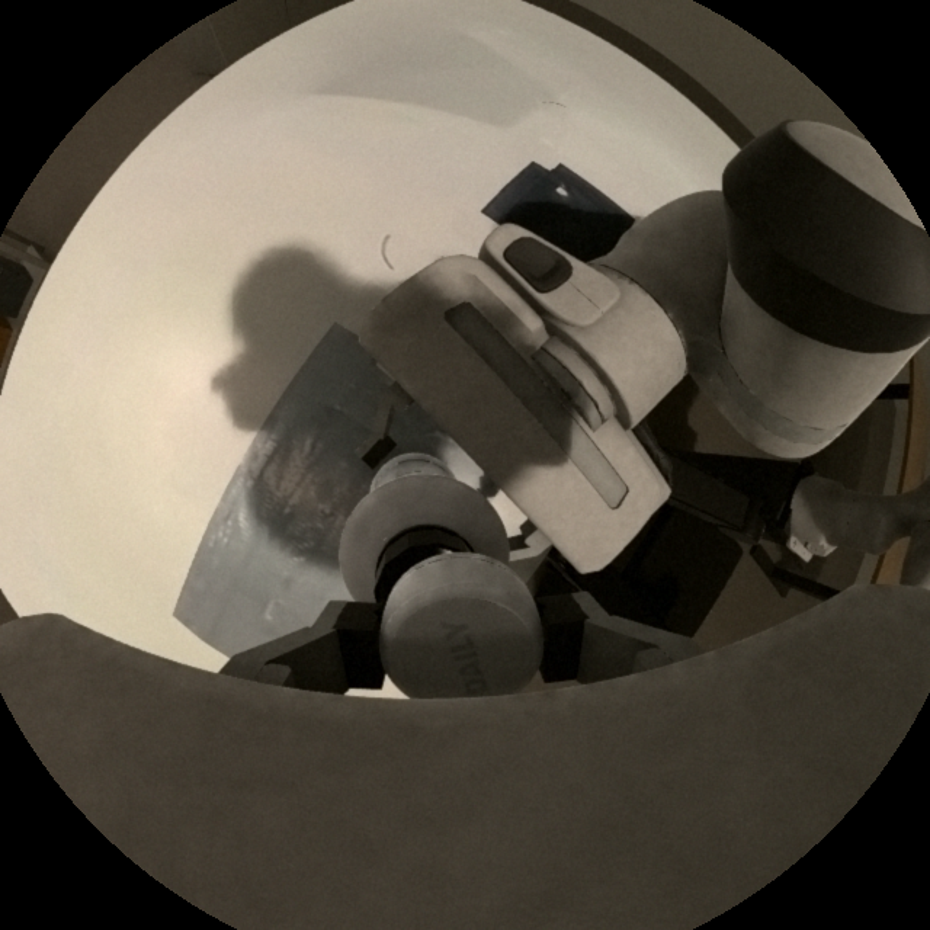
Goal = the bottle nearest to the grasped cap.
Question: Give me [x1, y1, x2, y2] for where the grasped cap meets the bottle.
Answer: [260, 490, 550, 780]
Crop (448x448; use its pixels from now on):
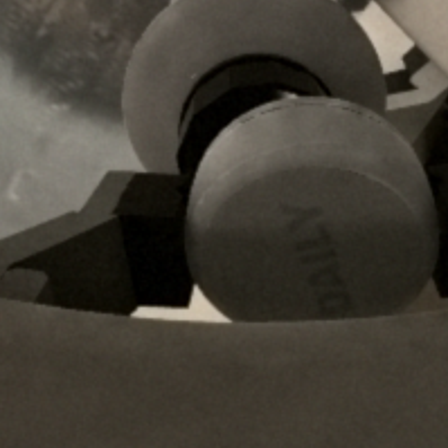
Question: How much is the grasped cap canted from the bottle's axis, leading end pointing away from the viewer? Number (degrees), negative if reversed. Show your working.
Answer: If it were straight, the grasped cap would be seen about 31° from end-on
It's seen about 30° from end-on
Its back end leans 31 - 30 = 1° toward the viewer, so its leading end points away from the viewer
Final answer: 1
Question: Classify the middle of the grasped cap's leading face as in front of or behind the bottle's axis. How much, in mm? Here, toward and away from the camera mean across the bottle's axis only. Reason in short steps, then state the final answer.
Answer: Leading end at (310, 200), bottle at (266, 165)
Gap along the axis ≈ 11.3 mm
Pushed straight on, it lands at (301, 172)
Its miss has a component of 14.5 px away from the viewer
Scale that way ≈ 4.52 px/mm
Offset = 14.5 / 4.52 = 3.2 mm
Final answer: 3.2 mm behind
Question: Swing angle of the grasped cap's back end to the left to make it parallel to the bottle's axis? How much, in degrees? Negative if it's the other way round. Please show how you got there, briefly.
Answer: Leading end at (310, 200)
10 mm back along its center line: (311, 231)
If it were straight, that would be at (319, 230)
The difference has a component of 7.8 px to the left
At about 6.3 px/mm, that's 7.8 / 6.3 = 1.2 mm
Its back end leans asin(1.2 / 10) = 7° that way, so its leading end points to the right
Final answer: -7
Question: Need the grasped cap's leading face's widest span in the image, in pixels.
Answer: 228
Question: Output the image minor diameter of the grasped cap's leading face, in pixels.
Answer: 191
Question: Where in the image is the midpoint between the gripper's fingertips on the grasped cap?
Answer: (309, 203)
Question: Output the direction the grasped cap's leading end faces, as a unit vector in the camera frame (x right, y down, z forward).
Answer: [-0.04, -0.09, 1.00]
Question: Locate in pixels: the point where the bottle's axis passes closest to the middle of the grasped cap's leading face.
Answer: (271, 193)
